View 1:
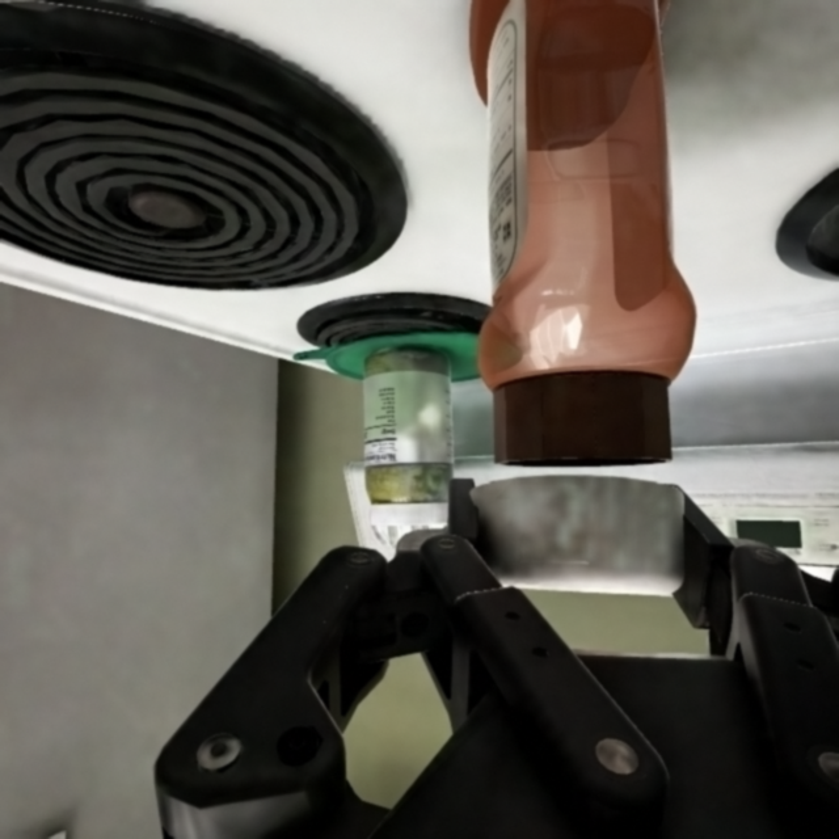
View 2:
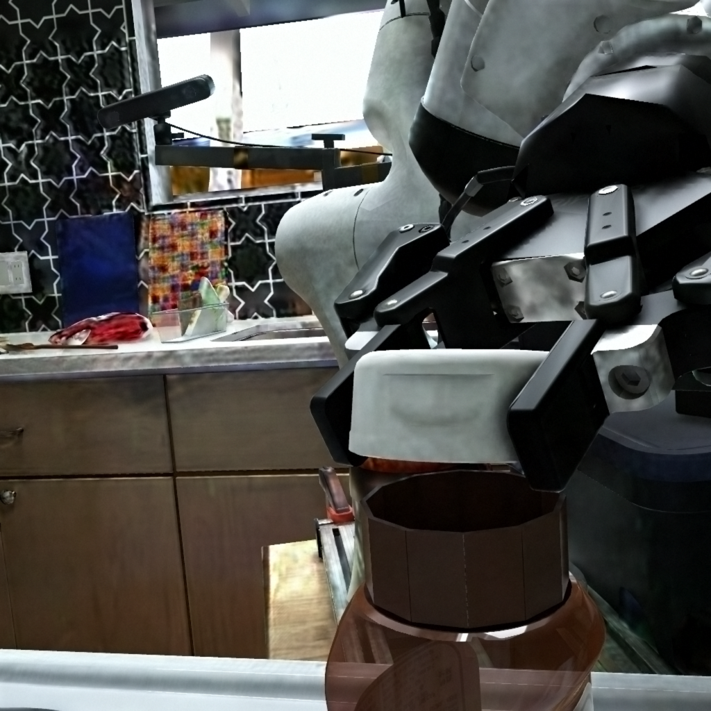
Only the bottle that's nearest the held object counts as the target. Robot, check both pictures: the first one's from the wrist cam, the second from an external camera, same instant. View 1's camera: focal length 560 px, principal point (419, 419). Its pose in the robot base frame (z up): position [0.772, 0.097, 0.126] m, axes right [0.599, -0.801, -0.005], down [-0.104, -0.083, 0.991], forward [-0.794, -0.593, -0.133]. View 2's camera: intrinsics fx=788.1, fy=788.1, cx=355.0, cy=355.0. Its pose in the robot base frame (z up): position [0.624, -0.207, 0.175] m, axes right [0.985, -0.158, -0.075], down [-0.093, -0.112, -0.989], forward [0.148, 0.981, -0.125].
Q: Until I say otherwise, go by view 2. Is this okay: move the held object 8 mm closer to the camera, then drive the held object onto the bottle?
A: Not yet. Swing the held object's tail end 3° left and 9° closer to the camera, pivoting on its leading end. Then make that move, and slide it straight on.
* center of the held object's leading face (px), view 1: (571, 495)
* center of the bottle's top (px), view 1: (581, 463)
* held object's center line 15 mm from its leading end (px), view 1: (572, 553)
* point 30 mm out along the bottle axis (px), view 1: (584, 573)
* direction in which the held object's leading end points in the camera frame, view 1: [0.05, -0.95, 0.30]
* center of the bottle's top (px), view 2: (461, 497)
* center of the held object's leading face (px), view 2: (459, 451)
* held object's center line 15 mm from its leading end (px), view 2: (460, 389)
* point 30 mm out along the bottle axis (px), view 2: (453, 371)
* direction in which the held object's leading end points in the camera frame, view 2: [-0.01, 1.00, -0.03]
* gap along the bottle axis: 9 mm
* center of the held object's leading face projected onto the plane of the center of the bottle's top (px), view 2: (462, 487)
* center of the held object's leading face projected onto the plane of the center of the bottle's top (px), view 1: (570, 461)
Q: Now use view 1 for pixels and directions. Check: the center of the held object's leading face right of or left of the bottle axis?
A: left
